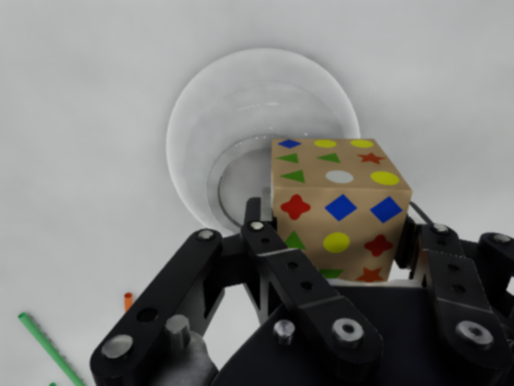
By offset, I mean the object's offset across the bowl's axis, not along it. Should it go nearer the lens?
No
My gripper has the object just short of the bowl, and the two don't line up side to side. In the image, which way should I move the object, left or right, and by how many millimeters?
Left, 30.6 mm
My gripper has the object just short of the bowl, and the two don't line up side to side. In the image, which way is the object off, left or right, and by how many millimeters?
Right, 30.6 mm
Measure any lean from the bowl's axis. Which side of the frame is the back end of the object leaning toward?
Left
